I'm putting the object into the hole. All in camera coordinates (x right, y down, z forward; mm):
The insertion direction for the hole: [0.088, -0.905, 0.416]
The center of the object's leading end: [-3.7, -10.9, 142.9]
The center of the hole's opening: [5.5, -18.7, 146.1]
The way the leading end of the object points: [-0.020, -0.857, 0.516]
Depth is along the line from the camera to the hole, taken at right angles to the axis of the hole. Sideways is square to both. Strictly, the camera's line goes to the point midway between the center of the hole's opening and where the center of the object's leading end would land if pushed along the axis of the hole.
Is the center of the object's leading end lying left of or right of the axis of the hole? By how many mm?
Left, 8.3 mm

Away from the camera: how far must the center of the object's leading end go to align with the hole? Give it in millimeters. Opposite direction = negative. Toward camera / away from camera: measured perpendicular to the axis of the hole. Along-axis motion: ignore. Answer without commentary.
-0.8

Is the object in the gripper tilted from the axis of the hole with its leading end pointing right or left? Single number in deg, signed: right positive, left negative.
-5.9

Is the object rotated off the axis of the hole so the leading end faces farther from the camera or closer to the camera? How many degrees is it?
Farther, 6.7°
